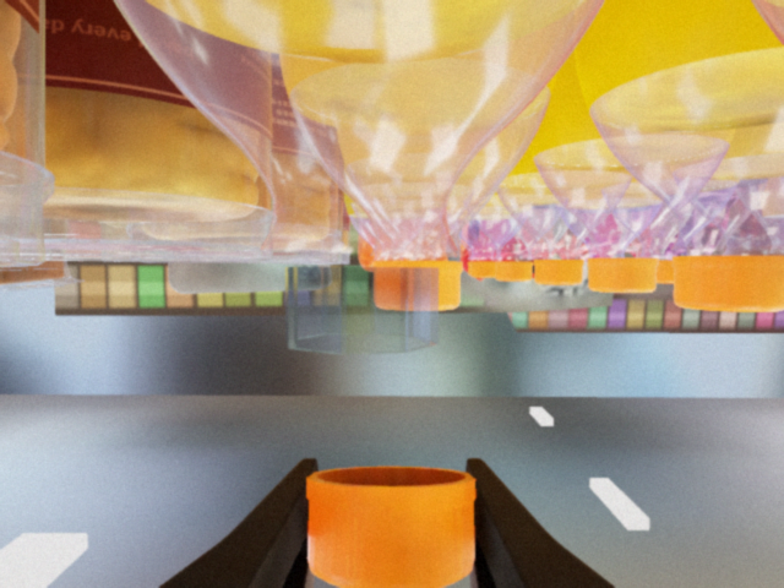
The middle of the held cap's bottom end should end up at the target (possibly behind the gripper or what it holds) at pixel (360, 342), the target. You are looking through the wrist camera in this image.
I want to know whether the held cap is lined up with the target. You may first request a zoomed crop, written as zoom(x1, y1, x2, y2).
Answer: zoom(160, 218, 530, 588)
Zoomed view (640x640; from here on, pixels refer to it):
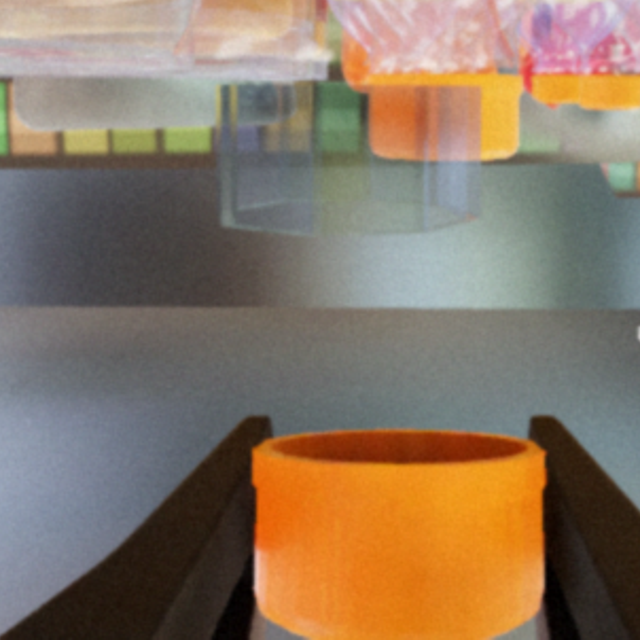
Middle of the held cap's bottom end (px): [399, 445]
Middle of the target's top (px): [345, 214]
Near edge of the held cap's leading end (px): [404, 466]
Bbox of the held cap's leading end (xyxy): [252, 429, 546, 466]
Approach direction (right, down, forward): [0.01, -1.00, -0.05]
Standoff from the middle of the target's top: 26.4 mm
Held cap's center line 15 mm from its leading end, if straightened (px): [398, 580]
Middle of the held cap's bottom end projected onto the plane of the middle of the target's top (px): [400, 203]
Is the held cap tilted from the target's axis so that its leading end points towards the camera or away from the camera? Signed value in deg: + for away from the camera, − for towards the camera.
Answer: 15
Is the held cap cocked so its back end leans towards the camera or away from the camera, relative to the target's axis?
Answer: Towards
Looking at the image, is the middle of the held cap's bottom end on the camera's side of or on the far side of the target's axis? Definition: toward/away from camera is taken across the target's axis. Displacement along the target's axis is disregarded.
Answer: Far side
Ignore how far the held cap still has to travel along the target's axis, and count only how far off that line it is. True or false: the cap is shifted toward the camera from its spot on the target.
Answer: False
